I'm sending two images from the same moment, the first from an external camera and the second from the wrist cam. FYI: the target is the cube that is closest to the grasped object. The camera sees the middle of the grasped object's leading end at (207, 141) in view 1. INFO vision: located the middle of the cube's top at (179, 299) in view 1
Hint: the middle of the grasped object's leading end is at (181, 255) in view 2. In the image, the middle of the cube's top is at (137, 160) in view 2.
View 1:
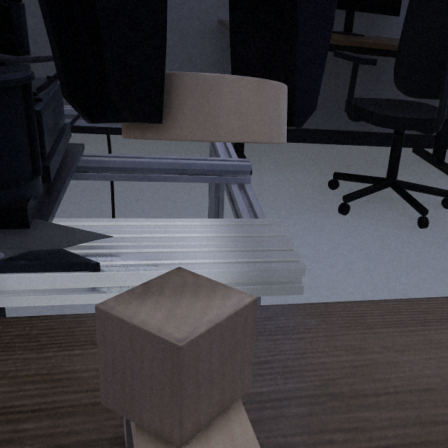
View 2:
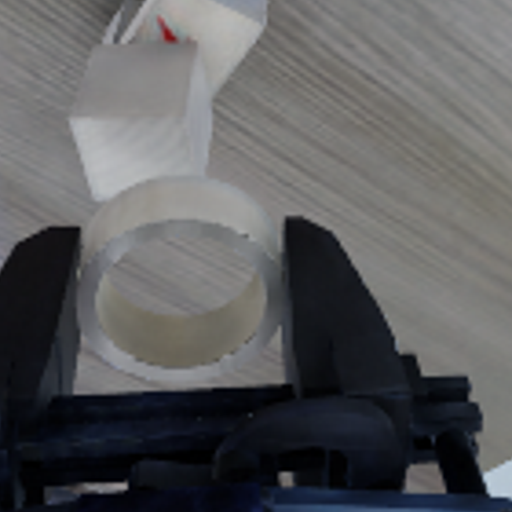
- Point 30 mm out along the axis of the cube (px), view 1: (180, 189)
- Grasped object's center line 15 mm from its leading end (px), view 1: (206, 82)
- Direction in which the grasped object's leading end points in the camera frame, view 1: [-0.03, 0.98, 0.19]
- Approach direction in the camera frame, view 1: [-0.11, 0.91, 0.40]
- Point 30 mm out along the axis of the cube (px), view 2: (114, 253)
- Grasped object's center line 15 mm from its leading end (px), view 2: (181, 304)
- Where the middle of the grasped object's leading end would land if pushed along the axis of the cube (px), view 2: (201, 135)
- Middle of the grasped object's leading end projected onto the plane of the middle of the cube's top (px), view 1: (204, 268)
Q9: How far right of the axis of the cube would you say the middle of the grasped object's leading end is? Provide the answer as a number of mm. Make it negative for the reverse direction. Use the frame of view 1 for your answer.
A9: +6.4
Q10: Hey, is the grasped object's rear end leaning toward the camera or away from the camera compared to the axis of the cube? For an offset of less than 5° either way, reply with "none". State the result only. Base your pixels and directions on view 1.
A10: Away
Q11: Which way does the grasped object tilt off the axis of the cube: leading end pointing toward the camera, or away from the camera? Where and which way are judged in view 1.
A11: Toward
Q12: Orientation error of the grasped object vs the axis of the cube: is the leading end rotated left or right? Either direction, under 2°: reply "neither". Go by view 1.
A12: neither
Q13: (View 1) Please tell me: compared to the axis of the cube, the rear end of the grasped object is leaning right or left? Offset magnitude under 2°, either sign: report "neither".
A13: neither
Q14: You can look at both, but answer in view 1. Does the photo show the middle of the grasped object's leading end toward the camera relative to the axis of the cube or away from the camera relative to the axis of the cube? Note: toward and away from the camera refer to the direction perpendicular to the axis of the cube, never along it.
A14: Away
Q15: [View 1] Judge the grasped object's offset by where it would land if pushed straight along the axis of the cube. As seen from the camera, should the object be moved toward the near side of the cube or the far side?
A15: near
